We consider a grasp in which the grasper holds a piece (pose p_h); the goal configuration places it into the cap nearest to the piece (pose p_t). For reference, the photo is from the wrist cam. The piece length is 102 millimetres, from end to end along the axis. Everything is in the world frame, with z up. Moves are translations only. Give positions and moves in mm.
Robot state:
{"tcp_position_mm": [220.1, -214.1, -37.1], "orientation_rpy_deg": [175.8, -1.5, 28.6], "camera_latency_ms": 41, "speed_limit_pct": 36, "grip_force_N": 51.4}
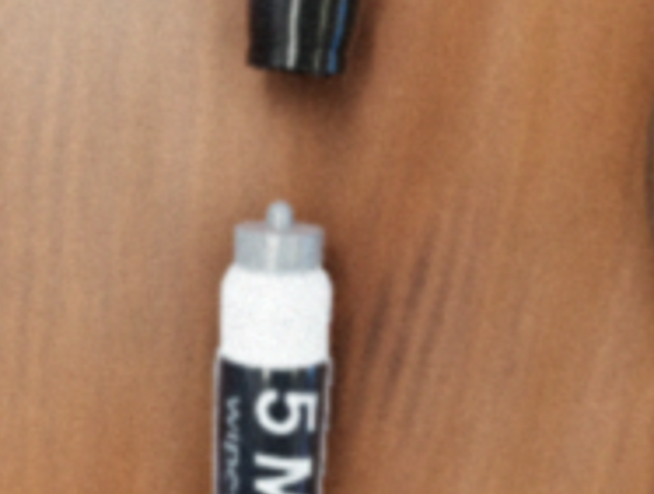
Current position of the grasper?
[220.1, -214.1, -37.1]
